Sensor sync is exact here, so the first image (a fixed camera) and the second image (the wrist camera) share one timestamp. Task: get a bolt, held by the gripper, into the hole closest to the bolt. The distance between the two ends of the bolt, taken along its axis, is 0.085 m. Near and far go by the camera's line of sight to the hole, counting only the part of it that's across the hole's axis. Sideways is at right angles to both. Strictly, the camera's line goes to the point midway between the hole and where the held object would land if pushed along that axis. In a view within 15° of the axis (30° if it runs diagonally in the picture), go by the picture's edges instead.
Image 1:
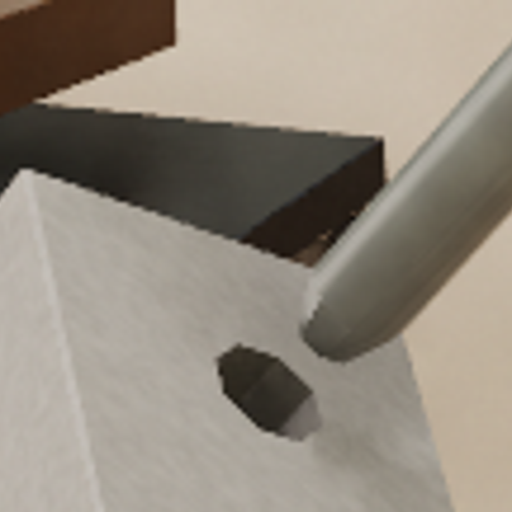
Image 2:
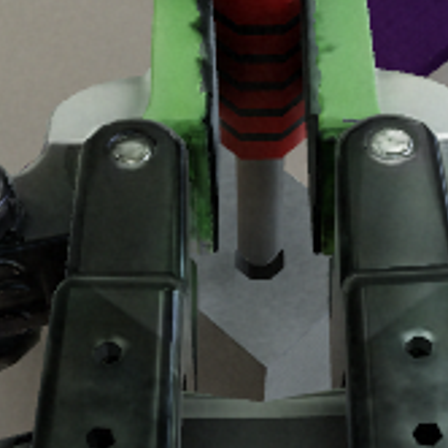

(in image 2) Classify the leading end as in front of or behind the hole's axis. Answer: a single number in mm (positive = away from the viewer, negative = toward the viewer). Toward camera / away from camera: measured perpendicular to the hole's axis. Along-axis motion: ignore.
-2
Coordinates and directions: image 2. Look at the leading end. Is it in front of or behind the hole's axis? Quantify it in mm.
2 mm in front
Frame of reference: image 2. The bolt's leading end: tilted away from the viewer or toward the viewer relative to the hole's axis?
Toward
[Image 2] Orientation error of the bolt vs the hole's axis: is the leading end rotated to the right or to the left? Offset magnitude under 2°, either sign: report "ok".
ok
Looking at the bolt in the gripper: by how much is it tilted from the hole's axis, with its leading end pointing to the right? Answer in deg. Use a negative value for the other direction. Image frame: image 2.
1
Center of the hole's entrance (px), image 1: (269, 392)
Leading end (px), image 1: (323, 339)
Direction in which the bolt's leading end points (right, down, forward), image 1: [-0.49, 0.58, 0.65]
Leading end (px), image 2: (259, 255)
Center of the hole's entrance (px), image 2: (260, 259)
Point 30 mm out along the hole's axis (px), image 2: (264, 176)
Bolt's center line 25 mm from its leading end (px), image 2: (260, 180)
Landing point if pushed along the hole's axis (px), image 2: (259, 269)
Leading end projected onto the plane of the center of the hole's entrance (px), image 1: (284, 385)
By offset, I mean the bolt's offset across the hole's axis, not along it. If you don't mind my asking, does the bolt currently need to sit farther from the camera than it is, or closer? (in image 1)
closer
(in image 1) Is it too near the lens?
No
